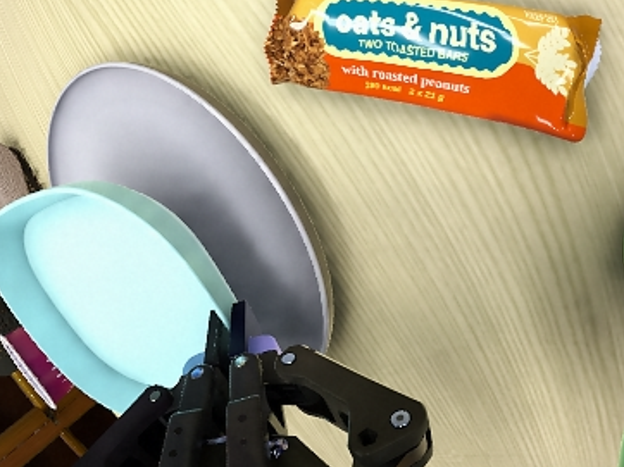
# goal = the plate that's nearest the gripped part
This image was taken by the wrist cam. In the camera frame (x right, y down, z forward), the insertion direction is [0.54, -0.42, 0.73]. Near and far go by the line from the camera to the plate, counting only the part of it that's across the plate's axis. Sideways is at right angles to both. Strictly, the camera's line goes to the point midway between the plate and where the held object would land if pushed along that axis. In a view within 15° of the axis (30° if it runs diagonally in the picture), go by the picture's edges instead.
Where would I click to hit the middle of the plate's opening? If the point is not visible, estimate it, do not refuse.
(150, 258)
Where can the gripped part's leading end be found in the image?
(130, 305)
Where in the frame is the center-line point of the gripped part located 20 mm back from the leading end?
(114, 326)
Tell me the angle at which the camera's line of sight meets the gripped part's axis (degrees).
57
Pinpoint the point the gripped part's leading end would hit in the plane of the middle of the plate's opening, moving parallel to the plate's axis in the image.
(168, 276)
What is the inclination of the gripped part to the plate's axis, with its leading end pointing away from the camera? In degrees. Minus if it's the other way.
12
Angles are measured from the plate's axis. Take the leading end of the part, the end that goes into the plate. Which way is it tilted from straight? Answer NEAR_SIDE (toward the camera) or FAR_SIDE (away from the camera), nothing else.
FAR_SIDE
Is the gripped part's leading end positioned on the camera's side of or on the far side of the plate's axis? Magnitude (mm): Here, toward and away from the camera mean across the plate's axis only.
Hard to tell from this view: somewhere between 12.0 mm to the camera's side and 1.0 mm to the camera's side. A closer look or another angle would help.
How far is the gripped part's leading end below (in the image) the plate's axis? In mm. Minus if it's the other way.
16.6
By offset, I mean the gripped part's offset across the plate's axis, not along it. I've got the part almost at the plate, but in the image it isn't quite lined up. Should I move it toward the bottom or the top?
top
